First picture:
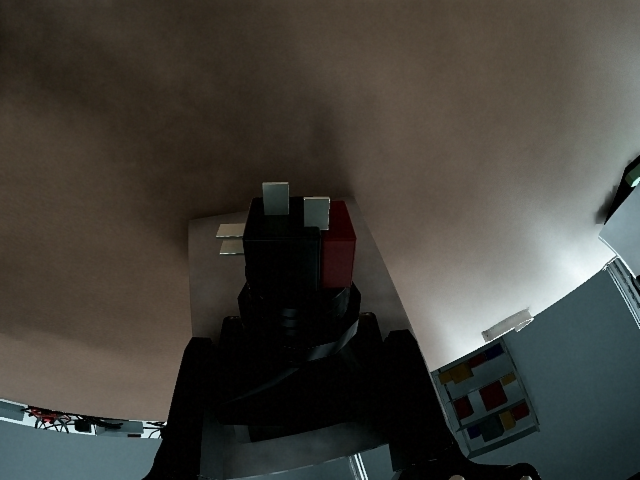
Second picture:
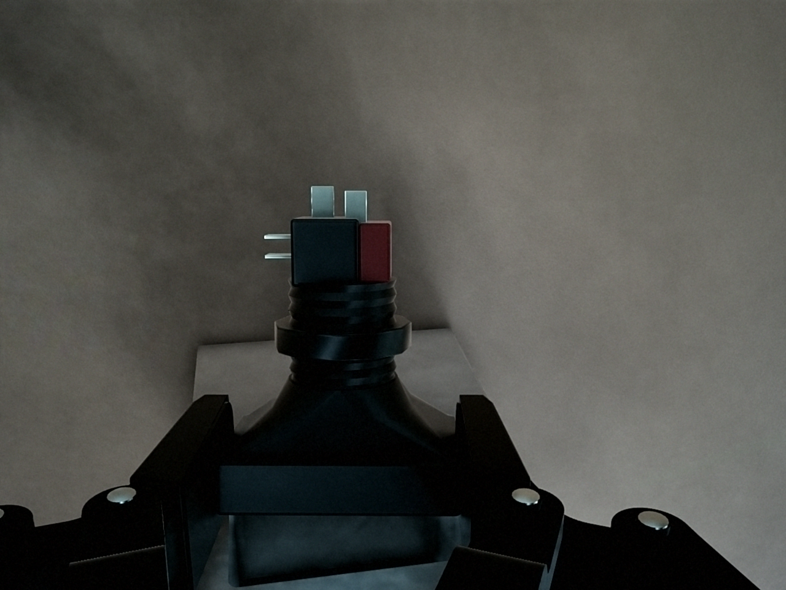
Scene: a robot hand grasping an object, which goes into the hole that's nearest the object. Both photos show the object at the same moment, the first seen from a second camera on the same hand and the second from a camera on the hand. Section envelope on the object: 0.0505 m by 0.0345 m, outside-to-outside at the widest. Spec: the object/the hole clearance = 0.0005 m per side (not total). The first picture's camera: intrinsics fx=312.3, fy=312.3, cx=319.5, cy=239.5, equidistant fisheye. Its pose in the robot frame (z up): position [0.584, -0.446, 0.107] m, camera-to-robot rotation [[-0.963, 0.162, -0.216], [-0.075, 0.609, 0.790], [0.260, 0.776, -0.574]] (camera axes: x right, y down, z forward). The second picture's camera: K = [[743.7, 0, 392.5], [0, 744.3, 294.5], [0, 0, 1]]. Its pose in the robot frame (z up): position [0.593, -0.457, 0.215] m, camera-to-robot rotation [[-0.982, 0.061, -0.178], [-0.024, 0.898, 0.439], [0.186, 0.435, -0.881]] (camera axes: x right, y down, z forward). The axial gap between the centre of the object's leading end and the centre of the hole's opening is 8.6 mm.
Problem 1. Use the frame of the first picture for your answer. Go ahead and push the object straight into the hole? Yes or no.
No. Swing the object's back end 3° to the right and 18° toward the bottom of the picture, pivoting on its leading end. Roll it 11° anticlockwise, as seen from its back end. Then guide it straight in.
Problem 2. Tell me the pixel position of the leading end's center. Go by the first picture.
(301, 376)
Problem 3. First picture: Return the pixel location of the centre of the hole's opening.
(301, 380)
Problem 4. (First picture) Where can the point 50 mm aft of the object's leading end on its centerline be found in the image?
(298, 249)
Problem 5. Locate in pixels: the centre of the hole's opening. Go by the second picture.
(345, 512)
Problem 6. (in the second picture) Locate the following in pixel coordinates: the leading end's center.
(344, 483)
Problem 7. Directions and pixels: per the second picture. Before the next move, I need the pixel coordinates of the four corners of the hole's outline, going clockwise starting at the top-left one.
(229, 473), (437, 452), (476, 557), (227, 588)
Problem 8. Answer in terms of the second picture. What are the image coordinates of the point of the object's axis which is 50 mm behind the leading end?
(342, 257)
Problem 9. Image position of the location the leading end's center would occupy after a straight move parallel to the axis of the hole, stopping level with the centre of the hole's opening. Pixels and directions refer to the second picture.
(344, 513)
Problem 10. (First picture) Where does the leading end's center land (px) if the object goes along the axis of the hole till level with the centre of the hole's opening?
(301, 382)
